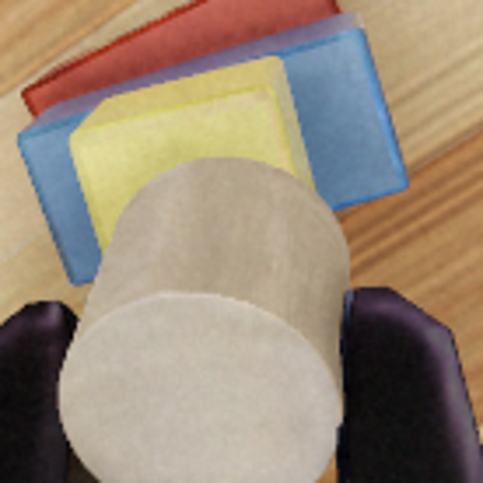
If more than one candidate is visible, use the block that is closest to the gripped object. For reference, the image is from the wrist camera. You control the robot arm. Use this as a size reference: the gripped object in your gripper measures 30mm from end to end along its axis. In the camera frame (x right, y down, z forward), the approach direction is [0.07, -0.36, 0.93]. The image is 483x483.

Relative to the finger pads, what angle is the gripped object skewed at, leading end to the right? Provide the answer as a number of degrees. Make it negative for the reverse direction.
0

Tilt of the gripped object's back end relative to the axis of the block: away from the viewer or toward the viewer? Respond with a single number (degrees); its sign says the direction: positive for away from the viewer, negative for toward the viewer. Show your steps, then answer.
If it were straight, the gripped object would be seen about 18° from end-on
It's seen about 31° from end-on
Its back end leans 31 - 18 = 13° away from the viewer, so its leading end points toward the viewer
So: +13

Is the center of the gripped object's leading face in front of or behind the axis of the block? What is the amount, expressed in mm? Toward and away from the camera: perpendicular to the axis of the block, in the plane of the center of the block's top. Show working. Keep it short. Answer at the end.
Leading end at [230, 263], block at [194, 207]
Gap along the axis ≈ 28.4 mm
Pushed straight on, it lands at [245, 201]
Its miss has a component of 21.1 px toward the viewer
Scale that way ≈ 6.9 px/mm
Offset = 21.1 / 6.9 = 3.1 mm
So: 3.1 mm in front

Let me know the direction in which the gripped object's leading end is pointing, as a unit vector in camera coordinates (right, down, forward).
[0.10, -0.55, 0.83]
